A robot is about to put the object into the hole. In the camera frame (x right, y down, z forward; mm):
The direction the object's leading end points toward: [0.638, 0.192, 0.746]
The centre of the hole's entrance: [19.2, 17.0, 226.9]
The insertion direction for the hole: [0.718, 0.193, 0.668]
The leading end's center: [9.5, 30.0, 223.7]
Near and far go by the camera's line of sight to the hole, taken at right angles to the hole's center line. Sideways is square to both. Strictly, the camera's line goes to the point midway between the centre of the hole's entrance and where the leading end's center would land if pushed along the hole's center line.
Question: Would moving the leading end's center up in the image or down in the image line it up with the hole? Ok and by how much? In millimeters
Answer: up, 14.8 mm
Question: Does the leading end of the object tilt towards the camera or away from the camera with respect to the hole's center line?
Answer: away
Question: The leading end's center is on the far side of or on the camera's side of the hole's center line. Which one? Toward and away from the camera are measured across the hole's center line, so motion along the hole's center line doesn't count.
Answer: far side
